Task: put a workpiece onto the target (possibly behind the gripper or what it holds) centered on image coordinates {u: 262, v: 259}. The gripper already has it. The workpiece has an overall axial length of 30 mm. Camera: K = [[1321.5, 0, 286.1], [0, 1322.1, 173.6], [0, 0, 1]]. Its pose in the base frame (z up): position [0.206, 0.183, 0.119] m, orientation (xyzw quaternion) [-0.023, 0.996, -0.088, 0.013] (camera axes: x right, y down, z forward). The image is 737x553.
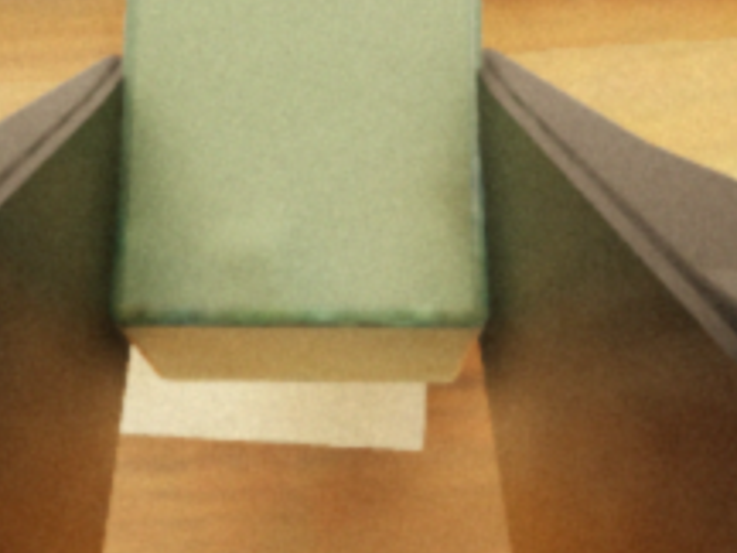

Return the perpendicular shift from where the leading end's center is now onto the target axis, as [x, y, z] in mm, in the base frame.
[5.8, -1.1, 0.0]
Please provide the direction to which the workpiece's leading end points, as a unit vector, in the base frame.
[-0.01, 0.12, -0.99]
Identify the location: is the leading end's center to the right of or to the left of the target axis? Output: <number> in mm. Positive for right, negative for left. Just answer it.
6
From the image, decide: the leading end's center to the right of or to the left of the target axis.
right
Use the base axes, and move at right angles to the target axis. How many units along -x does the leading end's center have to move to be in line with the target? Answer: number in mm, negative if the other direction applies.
-6
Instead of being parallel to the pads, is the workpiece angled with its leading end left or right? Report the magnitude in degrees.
0°
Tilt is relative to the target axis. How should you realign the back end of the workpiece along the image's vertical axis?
Tilt it down
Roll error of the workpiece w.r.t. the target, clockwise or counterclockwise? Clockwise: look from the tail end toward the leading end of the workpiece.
counterclockwise
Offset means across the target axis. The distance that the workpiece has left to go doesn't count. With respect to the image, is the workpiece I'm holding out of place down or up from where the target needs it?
down
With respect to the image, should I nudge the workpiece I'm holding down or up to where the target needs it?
up
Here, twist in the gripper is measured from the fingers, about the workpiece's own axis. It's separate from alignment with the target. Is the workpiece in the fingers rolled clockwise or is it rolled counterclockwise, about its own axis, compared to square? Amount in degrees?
clockwise, 1°
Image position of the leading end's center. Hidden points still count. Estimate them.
(308, 238)
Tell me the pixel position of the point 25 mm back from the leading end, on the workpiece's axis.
(303, 163)
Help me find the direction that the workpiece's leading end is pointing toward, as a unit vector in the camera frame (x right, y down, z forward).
[0.03, 0.29, 0.96]
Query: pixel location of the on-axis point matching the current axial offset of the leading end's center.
(250, 225)
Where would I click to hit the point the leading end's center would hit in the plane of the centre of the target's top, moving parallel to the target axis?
(309, 270)
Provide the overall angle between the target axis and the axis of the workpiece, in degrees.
7°
